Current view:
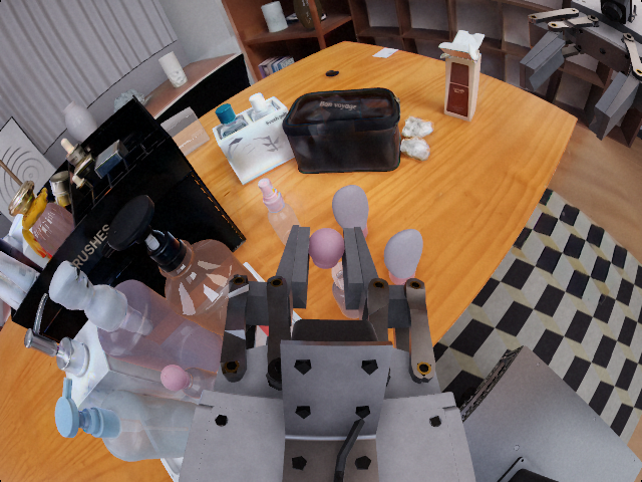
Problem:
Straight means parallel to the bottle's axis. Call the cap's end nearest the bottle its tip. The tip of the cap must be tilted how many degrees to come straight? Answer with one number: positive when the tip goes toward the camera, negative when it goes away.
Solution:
-3.8°
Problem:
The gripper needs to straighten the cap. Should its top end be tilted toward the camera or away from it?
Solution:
toward
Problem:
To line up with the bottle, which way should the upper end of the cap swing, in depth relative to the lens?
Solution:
Toward the lens
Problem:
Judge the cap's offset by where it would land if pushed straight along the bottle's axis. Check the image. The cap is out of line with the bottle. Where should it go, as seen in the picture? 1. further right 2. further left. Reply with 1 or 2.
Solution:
1
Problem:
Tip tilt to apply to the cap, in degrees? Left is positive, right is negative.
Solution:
-16.1°
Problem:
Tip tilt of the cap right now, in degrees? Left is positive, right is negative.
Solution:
+16.1°
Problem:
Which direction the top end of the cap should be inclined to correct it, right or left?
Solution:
It should be inclined to the left.
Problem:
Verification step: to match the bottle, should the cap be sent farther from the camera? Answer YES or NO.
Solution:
YES
